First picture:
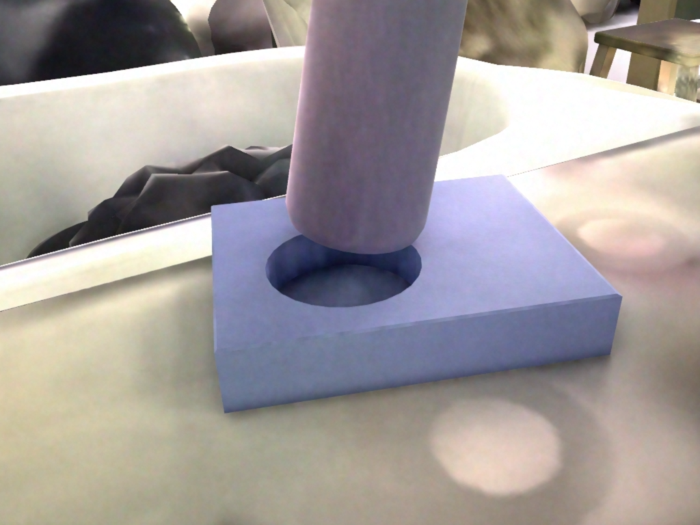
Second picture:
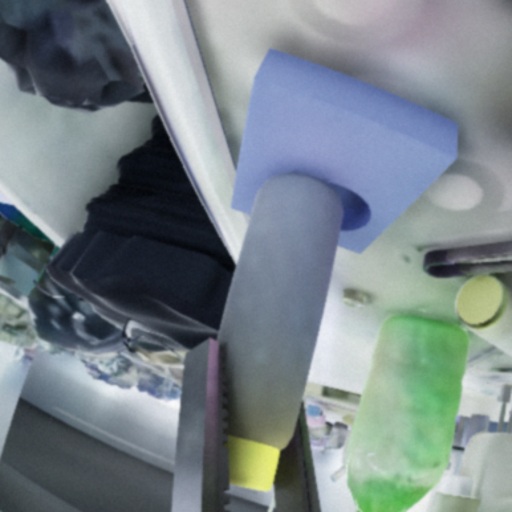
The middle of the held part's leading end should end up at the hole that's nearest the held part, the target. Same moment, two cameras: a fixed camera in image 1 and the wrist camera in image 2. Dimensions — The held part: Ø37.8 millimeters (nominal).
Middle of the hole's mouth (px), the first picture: [343, 262]
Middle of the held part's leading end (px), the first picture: [354, 221]
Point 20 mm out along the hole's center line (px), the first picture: [340, 191]
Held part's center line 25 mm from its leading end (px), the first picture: [368, 133]
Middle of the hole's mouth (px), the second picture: [327, 207]
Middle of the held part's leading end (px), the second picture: [300, 201]
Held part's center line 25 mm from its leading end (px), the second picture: [289, 248]
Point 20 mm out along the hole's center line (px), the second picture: [316, 246]
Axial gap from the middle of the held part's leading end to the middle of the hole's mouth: 4.9 mm
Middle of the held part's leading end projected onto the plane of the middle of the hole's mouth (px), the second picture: [303, 192]
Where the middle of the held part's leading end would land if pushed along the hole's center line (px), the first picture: [354, 237]

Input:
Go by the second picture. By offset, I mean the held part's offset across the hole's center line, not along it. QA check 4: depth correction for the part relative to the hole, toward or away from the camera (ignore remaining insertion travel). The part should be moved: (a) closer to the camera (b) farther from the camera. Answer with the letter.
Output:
b

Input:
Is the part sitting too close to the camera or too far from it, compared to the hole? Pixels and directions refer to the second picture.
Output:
Too close

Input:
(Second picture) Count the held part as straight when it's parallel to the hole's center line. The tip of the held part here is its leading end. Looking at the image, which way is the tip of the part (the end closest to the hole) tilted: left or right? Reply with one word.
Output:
left

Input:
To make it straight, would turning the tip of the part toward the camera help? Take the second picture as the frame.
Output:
Yes

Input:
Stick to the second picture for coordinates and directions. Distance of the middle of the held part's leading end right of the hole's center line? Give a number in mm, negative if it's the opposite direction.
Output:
-12.1

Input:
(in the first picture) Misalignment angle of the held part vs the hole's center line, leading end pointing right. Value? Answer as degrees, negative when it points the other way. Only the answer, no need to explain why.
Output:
-10

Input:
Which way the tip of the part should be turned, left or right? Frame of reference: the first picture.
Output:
It should be turned to the right.

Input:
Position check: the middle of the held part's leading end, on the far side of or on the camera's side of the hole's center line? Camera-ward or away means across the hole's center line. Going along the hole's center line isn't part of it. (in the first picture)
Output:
Far side
